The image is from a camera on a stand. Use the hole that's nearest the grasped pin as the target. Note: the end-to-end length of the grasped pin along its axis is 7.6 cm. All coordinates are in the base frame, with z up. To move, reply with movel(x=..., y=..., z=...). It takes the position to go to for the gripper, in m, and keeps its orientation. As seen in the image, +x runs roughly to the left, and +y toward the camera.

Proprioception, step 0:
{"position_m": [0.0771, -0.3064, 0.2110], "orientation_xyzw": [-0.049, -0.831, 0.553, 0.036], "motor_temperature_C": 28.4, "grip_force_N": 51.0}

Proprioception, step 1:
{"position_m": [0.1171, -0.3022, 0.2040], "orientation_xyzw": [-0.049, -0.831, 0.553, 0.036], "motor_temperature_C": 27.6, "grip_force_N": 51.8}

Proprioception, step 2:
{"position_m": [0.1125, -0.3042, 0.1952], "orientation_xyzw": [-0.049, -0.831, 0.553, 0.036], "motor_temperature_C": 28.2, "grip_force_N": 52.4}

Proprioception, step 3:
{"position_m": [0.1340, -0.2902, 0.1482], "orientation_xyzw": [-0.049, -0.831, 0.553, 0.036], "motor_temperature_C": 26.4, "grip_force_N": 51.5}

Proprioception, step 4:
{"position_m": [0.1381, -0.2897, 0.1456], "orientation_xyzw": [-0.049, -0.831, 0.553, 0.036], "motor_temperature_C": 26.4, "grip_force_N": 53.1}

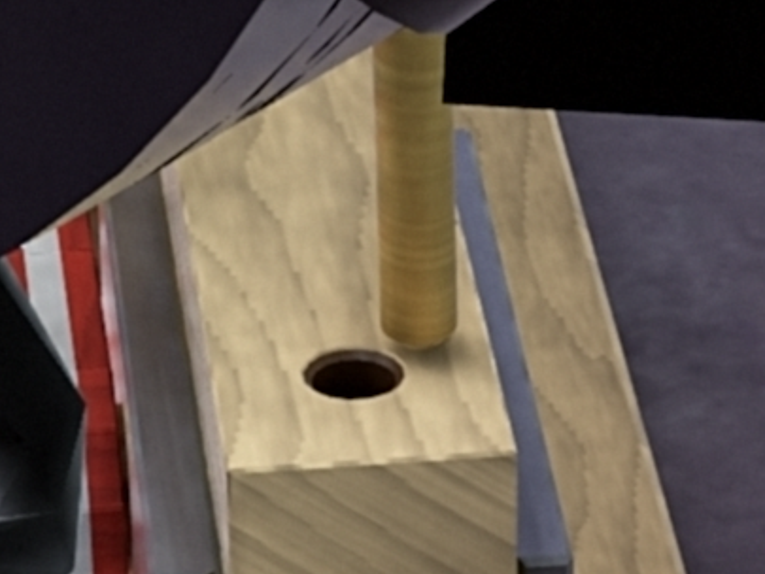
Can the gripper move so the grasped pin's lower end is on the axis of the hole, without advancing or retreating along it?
movel(x=0.1430, y=-0.2855, z=0.1456)

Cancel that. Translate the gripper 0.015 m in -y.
movel(x=0.1381, y=-0.3047, z=0.1456)
